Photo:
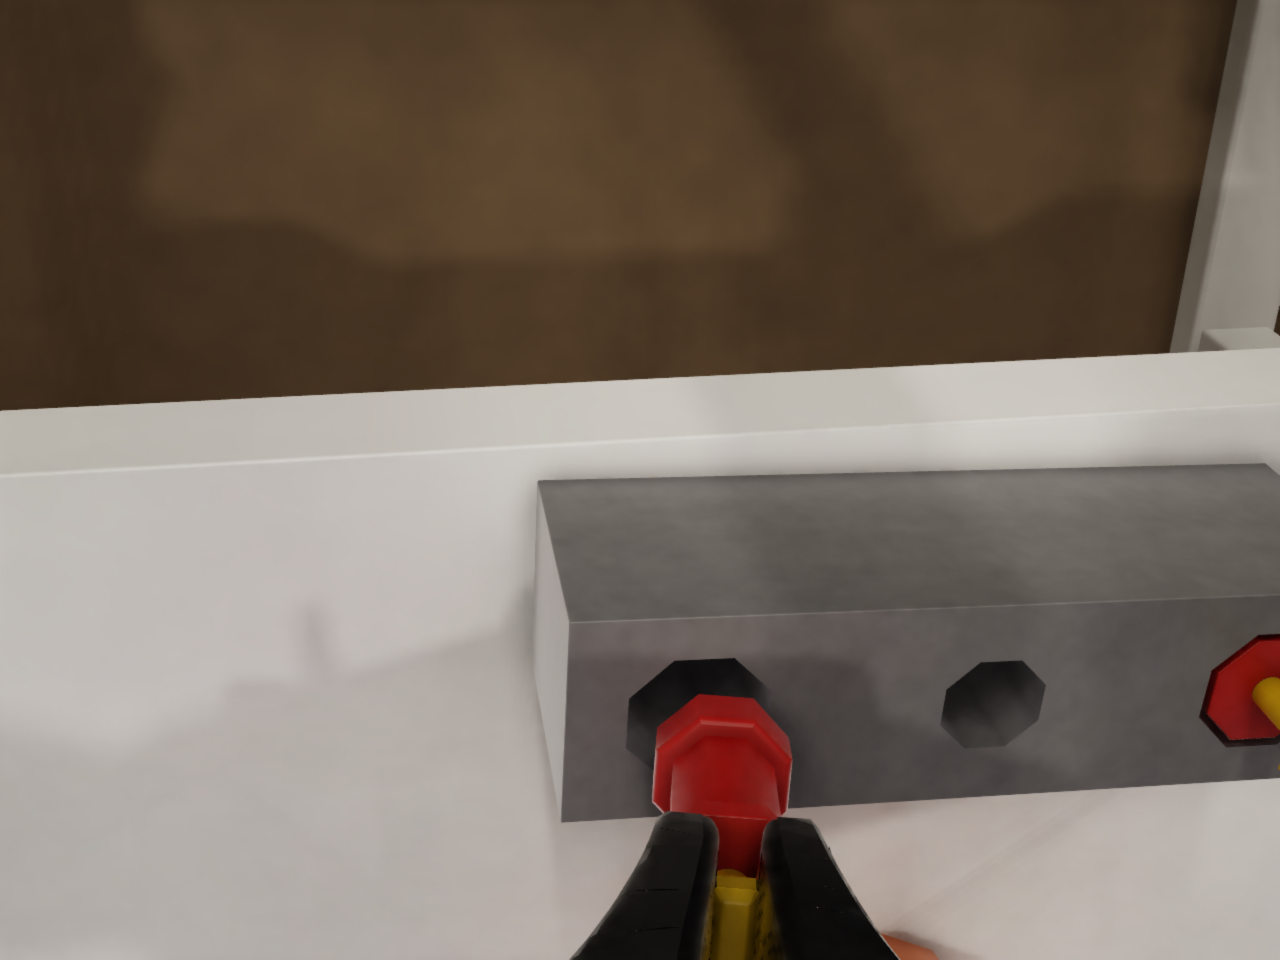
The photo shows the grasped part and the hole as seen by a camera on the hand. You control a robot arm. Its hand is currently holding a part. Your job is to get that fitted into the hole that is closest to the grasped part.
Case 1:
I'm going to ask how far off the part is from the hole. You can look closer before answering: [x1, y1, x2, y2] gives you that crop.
[520, 480, 970, 930]
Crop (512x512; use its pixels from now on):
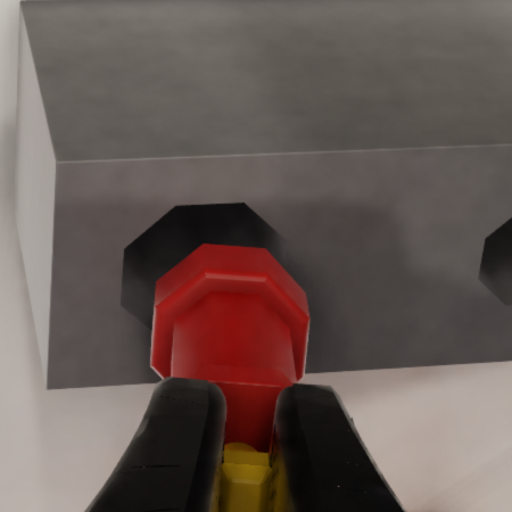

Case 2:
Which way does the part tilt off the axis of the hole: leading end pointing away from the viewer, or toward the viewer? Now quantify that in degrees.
away, 17°

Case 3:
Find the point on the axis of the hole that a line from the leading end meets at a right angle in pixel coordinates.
[212, 301]

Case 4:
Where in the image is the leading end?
[228, 312]

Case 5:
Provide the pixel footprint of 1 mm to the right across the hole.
7.7

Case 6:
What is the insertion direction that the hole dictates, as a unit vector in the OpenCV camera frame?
[-0.16, -0.46, 0.87]

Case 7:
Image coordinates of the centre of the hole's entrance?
[203, 273]

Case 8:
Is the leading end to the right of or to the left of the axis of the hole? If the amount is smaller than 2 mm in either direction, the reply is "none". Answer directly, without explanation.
none

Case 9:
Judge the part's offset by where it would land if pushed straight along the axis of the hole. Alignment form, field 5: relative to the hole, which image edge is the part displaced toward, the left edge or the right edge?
Right edge

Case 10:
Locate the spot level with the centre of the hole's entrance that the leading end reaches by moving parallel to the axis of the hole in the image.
[218, 284]

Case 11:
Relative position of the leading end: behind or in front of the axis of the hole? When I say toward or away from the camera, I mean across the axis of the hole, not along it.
behind

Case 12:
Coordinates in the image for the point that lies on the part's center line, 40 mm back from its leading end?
[236, 465]

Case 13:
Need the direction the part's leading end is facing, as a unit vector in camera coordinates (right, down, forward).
[0.03, -0.22, 0.97]

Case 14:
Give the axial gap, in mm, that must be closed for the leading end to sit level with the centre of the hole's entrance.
6.0 mm
